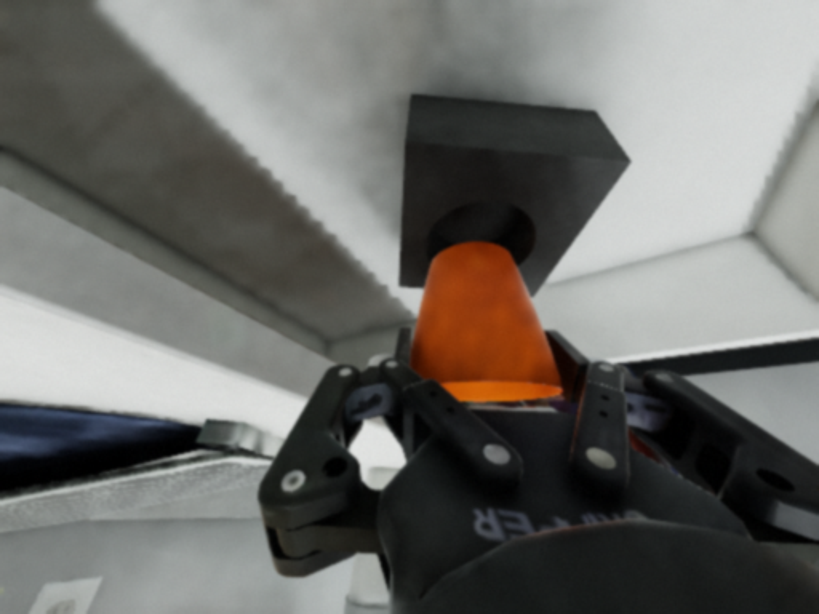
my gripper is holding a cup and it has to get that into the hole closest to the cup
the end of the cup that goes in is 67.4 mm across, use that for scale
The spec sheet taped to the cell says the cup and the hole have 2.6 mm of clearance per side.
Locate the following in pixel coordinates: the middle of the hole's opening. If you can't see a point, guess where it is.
(478, 247)

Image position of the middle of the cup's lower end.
(470, 265)

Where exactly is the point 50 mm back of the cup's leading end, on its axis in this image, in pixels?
(476, 340)

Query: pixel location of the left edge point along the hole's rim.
(426, 255)

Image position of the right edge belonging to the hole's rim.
(535, 238)

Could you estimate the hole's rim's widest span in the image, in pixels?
112 px

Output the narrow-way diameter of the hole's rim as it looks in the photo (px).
78 px

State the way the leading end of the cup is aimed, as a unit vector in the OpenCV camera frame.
[0.02, -0.91, 0.41]

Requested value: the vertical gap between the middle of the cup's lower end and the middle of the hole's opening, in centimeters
1.86 cm

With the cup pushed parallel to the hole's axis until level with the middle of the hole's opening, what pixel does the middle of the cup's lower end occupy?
(468, 244)

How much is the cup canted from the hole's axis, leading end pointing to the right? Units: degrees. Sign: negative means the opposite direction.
1

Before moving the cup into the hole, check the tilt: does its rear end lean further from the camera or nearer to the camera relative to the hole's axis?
further

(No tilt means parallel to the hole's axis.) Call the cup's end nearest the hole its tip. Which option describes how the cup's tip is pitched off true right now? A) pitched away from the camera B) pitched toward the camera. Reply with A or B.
B
